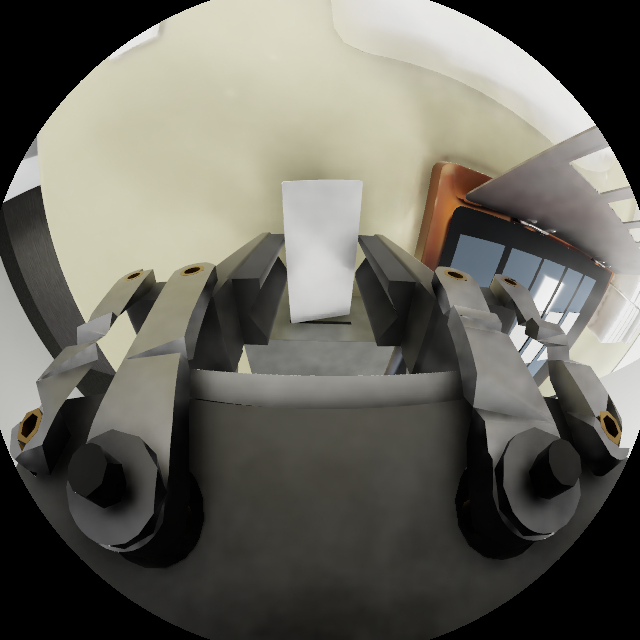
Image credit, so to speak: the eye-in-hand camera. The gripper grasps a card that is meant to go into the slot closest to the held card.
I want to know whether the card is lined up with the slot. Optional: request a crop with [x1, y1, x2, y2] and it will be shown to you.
[230, 140, 470, 380]
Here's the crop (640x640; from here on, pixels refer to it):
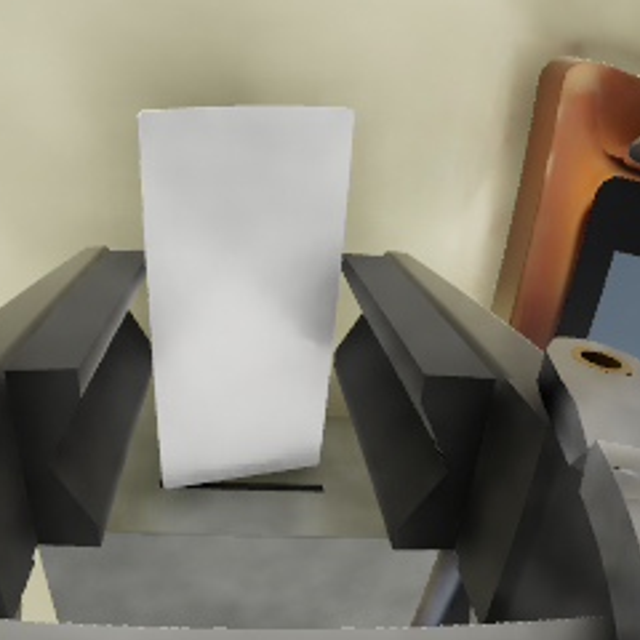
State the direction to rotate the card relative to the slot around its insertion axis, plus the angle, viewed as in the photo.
clockwise, 13.9°
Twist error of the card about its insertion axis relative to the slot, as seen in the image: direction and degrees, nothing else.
counterclockwise 13.9°
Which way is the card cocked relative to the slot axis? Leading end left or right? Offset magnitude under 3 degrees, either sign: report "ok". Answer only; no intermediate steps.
ok
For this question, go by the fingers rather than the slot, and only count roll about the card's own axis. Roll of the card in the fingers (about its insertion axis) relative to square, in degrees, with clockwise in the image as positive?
-14.5°
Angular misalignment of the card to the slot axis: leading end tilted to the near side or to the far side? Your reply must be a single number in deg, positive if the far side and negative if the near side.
2.3
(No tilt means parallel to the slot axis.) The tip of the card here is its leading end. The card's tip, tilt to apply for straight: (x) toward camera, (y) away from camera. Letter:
x
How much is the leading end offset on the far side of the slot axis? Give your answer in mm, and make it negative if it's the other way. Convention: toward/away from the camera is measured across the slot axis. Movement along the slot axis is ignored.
1.5
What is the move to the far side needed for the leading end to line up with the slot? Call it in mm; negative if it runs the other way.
-1.5
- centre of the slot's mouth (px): (241, 486)
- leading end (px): (242, 475)
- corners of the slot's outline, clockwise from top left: (159, 480), (323, 484), (324, 492), (158, 487)
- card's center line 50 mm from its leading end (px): (247, 249)
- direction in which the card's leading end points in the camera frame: [-0.01, 0.75, 0.66]
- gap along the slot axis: 1.9 mm
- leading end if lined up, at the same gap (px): (242, 479)
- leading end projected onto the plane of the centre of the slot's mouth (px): (242, 481)
